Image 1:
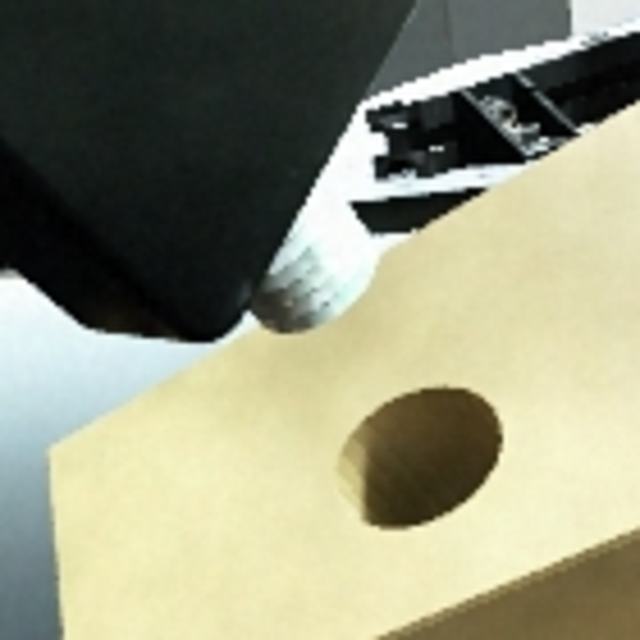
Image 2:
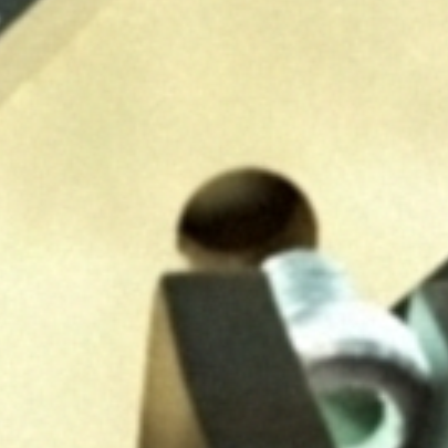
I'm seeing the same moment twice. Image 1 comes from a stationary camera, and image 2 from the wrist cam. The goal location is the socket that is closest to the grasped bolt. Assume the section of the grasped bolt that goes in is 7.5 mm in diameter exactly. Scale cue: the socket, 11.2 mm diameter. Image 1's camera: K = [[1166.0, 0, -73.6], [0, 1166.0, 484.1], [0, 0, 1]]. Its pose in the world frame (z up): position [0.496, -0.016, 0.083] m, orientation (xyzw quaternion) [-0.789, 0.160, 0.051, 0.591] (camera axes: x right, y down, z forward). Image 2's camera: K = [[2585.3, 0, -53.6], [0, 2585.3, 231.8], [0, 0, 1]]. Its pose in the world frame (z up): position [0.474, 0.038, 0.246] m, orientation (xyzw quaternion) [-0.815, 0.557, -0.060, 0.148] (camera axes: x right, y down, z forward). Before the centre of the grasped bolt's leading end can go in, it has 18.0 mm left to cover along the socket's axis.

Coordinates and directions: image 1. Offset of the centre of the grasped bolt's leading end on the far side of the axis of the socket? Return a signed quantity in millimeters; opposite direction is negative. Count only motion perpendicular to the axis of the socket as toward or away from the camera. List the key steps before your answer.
Image 1: leading end at (312, 278), socket at (414, 456)
Image 2: leading end at (300, 300), socket at (247, 236)
Let g be the gap along the axis, d the offset away from image 1's camera, and s the offset to the right in image 1
s ≈ 1.8 mm
In image 1 it looks 11.3 mm out along the axis: 0.68 g + 0.73 d - 0.01 s = 11.3
In image 2 it looks 5.5 mm out along the axis: 0.3 g - 0.76 d - 0.57 s = 5.5
Solving: g = 18.2 mm, d = -1.4 mm
Answer: -1.4
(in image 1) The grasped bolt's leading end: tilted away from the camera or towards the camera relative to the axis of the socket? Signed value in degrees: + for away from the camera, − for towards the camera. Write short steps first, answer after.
Leading end at (312, 278)
10 mm back along its center line: (218, 163)
If it were straight, that would be at (218, 158)
The difference has a component of 3.6 px towards the camera
At about 9.92 px/mm, that's 3.6 / 9.92 = 0.4 mm
Its rear end leans asin(0.4 / 10) = 2° that way, so its leading end points away from the camera
Answer: 2
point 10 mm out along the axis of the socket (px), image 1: (342, 368)
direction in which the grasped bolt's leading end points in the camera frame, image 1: [0.67, 0.50, 0.55]
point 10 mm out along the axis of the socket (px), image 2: (259, 275)
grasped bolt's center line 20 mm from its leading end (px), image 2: (340, 408)
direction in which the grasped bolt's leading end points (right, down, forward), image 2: [0.00, -0.32, 0.95]
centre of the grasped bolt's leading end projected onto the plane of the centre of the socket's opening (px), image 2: (275, 227)
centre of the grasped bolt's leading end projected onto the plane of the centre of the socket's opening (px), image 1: (448, 452)
